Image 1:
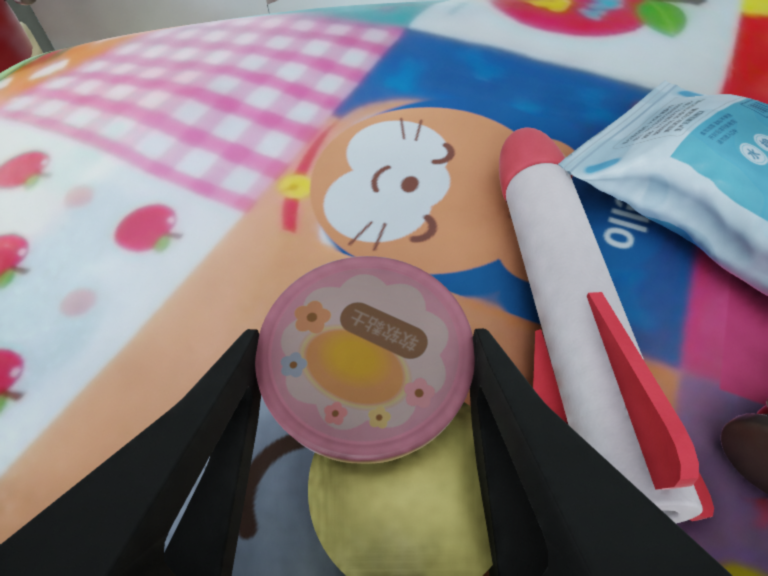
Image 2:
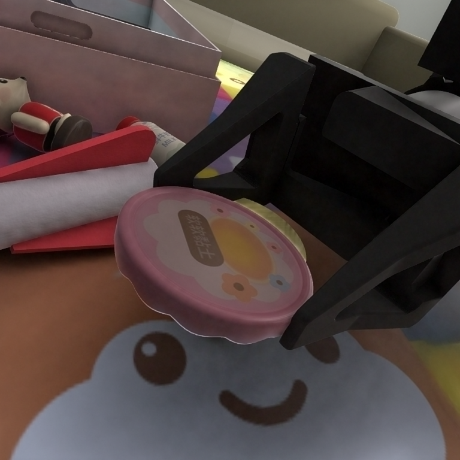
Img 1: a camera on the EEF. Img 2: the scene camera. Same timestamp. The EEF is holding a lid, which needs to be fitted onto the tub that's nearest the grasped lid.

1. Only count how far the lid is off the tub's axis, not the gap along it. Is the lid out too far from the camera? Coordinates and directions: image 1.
Yes

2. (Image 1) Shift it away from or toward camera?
Toward

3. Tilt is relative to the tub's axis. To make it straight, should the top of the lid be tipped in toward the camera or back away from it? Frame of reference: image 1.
It should be tipped 7 degrees back away from the camera.

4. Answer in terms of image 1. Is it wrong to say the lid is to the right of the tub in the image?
Yes

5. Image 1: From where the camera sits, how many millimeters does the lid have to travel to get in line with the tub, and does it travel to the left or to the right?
10.7 mm, to the right

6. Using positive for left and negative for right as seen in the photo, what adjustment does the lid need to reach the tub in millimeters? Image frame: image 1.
-10.7 mm
